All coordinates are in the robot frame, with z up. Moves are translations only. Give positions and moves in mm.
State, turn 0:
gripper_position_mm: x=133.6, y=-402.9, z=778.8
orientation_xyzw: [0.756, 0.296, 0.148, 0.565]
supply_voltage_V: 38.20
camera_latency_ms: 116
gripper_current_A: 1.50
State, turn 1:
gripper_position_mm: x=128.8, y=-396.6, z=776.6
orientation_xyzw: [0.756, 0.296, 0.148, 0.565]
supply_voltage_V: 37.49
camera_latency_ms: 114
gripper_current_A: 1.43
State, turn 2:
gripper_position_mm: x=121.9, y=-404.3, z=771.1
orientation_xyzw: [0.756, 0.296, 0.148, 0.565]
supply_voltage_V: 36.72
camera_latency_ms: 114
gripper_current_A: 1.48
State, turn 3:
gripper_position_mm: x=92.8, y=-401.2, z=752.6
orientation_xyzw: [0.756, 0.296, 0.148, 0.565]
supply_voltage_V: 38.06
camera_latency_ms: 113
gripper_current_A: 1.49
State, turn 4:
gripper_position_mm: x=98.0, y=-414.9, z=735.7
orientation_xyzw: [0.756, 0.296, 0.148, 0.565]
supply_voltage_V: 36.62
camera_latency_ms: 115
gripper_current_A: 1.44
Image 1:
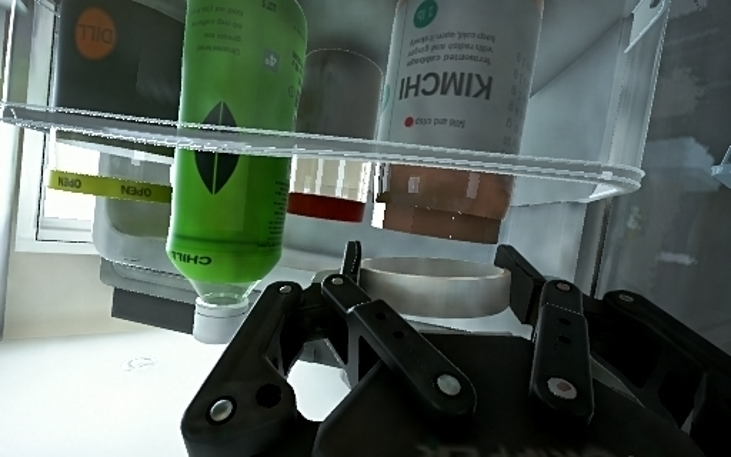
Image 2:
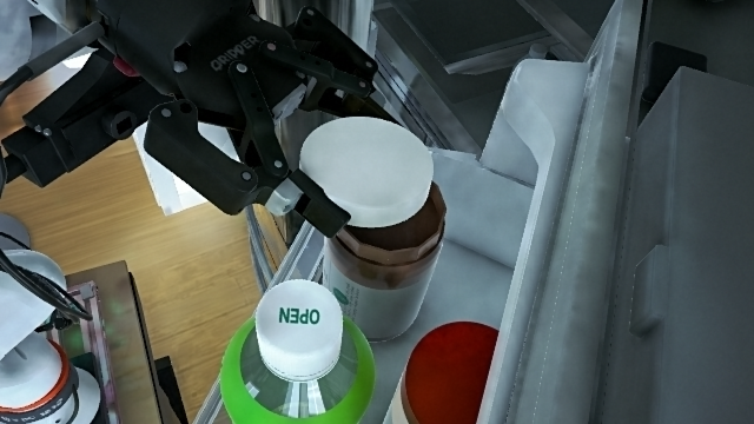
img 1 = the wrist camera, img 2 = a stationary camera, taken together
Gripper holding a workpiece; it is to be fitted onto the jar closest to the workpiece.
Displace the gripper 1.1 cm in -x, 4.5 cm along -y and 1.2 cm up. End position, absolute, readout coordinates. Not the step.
x=87.0, y=-459.9, z=747.7
